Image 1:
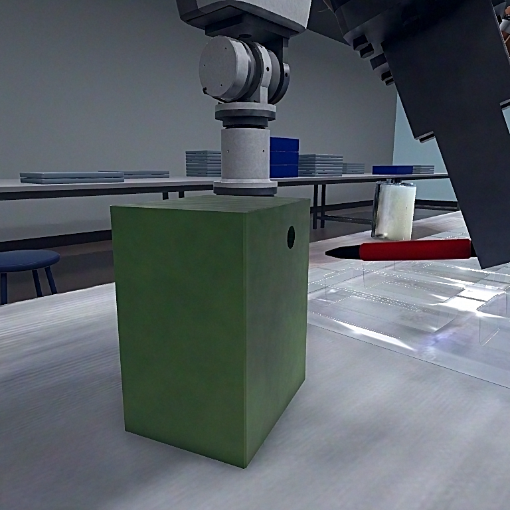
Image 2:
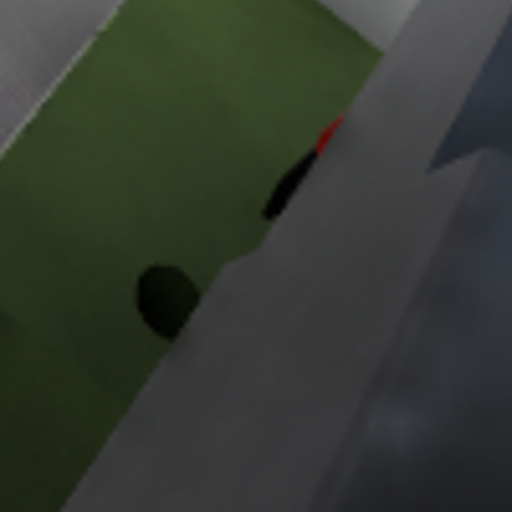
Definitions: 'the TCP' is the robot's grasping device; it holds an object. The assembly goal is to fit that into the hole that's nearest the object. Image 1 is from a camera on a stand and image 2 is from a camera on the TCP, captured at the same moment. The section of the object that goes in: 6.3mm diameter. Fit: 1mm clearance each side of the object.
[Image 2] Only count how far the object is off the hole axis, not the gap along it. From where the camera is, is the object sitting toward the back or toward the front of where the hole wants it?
back
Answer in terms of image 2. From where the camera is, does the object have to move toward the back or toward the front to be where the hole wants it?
front
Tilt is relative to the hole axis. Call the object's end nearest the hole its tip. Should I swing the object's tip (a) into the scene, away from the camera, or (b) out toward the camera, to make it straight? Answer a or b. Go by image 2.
b
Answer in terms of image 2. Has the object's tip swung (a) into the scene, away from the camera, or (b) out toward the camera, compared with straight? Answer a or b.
a
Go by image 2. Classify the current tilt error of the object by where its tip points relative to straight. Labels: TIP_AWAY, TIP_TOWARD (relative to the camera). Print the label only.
TIP_AWAY
